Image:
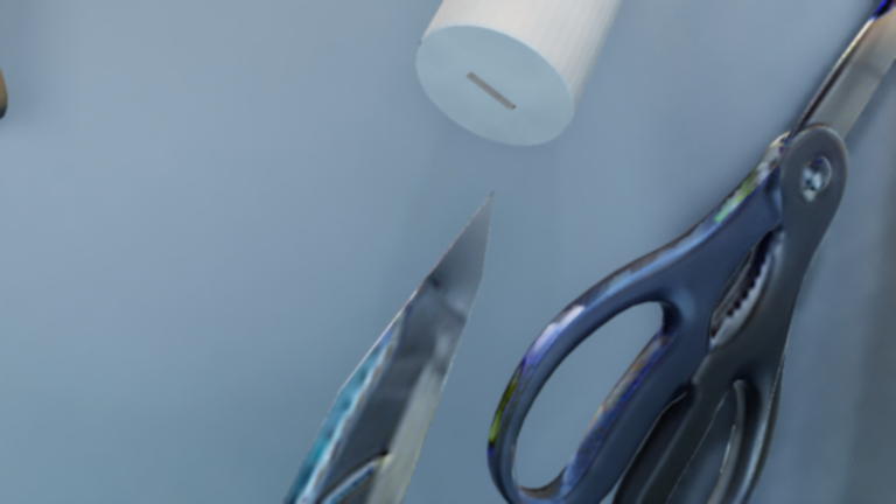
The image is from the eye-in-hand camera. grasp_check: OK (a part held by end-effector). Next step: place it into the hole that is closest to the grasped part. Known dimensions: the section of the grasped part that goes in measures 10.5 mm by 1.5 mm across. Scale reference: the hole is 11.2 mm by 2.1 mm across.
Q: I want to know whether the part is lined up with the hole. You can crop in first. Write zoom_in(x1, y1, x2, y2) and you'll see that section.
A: zoom_in(360, 50, 740, 430)
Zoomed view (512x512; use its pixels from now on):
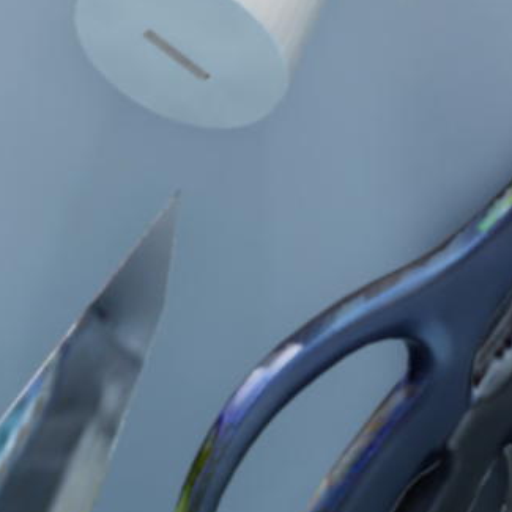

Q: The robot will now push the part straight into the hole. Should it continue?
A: Not yet. Tilt the part's rear end 4° to the near side, pivoting on its leading end. Roll it 9° clockwise, as seen from its rear end. Shift the part 8.6 mm left and 5.3 mm to the near side. Then slide it straight in.

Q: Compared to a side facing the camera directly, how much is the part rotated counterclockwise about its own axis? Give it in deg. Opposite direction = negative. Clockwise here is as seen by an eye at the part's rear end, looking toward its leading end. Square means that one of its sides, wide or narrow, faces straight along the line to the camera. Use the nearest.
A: -12

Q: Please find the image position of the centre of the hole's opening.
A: (176, 55)

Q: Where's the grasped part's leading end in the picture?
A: (179, 188)

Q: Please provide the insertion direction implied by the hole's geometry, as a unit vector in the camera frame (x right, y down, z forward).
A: [0.40, -0.85, 0.35]

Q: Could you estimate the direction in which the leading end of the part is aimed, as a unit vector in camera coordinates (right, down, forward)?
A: [0.40, -0.87, 0.28]

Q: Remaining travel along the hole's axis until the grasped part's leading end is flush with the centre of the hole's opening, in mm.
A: 16.1 mm

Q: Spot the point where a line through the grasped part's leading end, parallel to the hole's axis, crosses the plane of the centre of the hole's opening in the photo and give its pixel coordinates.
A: (220, 101)
